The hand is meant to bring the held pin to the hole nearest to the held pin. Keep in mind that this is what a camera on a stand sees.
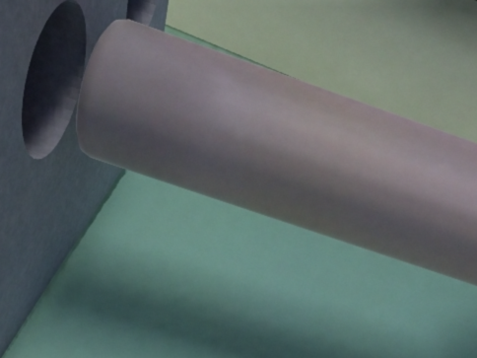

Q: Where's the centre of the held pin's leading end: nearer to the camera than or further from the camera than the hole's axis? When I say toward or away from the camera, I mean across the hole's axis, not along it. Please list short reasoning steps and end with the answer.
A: Leading end at (98, 86), hole at (56, 81)
Gap along the axis ≈ 7.5 mm
Pushed straight in, it lands at (64, 75)
Its miss has a component of 6.4 px further from the camera
Scale that way ≈ 1.58 px/mm
Offset = 6.4 / 1.58 = 4.1 mm
Answer: Further
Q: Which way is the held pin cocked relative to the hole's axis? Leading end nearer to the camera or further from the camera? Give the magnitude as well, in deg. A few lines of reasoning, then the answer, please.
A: If it were straight, the held pin would be seen about 74° from end-on
It's seen about 76° from end-on
Its tail end leans 76 - 74 = 2° further from the camera, so its leading end points nearer to the camera
Answer: Nearer, 2°
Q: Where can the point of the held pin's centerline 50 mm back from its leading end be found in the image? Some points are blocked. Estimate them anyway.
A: (314, 160)
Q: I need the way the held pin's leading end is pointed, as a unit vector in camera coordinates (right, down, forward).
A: [-0.95, -0.31, -0.09]
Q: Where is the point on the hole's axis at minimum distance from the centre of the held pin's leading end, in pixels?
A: (90, 93)
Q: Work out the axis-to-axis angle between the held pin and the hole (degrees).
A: 2°
